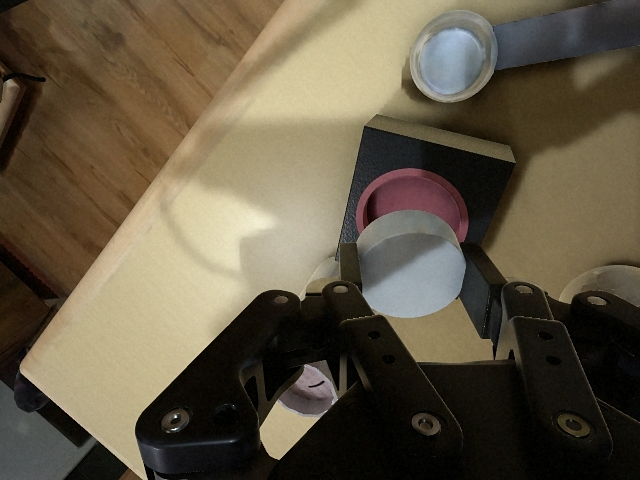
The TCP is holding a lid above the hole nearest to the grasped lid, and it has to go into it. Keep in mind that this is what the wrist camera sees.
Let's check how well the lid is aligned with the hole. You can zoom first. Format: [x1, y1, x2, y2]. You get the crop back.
[350, 130, 560, 340]
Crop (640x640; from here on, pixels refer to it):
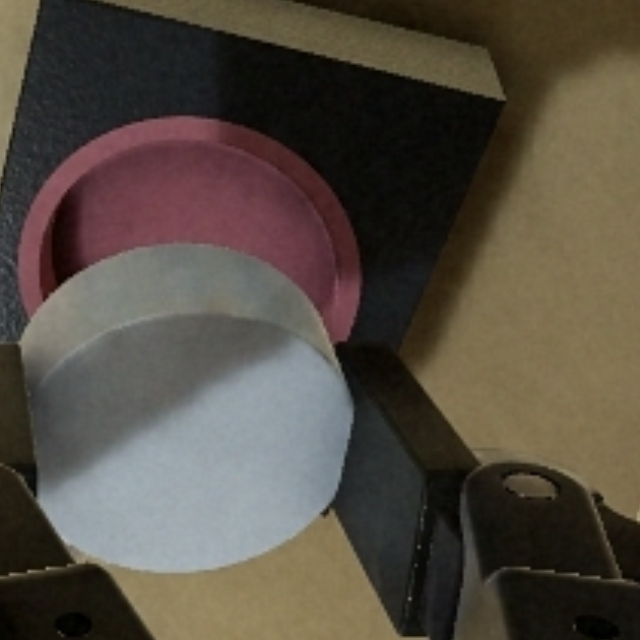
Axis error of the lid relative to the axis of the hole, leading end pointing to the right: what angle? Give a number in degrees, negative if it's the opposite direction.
-16
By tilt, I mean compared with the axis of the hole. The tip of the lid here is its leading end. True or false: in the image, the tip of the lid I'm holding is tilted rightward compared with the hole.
False
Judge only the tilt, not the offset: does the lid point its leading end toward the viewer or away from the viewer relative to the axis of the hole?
toward
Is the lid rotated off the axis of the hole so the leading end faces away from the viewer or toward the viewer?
toward
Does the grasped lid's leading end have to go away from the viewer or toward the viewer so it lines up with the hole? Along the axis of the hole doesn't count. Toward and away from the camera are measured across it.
away
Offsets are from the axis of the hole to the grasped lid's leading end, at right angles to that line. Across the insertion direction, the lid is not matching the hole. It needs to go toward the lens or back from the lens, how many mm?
Back from the lens, 4 mm.
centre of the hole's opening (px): (182, 280)
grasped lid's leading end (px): (168, 378)
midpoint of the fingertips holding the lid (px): (170, 403)
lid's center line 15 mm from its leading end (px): (182, 445)
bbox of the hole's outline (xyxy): [39, 139, 336, 407]
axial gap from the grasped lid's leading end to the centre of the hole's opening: 41 mm
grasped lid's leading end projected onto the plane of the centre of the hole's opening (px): (199, 264)
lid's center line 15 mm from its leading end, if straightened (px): (153, 431)
